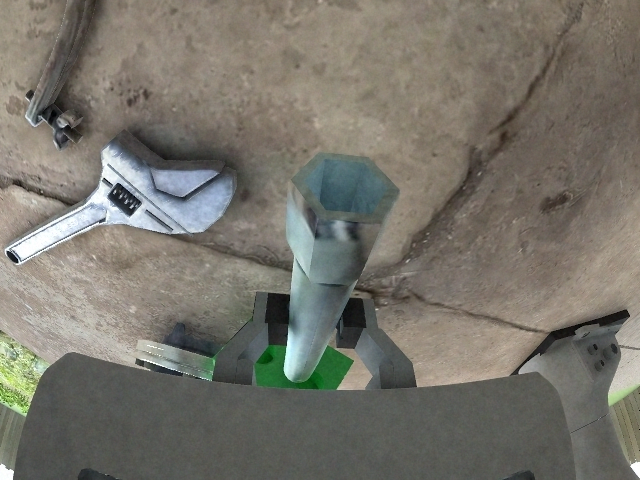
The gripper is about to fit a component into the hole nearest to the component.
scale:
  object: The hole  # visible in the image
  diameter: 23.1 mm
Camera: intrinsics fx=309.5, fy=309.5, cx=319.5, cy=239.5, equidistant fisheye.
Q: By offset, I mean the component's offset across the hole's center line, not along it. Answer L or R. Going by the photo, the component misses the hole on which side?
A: L
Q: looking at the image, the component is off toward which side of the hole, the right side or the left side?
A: the left side
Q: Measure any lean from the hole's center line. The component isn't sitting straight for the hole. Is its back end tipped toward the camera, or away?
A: Toward
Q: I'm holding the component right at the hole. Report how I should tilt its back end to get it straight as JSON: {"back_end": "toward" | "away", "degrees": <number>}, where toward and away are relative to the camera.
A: {"back_end": "away", "degrees": 11}
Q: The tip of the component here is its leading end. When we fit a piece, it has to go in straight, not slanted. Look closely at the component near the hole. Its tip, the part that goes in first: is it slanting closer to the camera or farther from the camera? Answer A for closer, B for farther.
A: B
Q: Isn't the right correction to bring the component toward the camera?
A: Yes
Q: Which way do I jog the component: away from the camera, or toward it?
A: toward
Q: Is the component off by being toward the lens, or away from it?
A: Away from the lens, 1.4 mm.
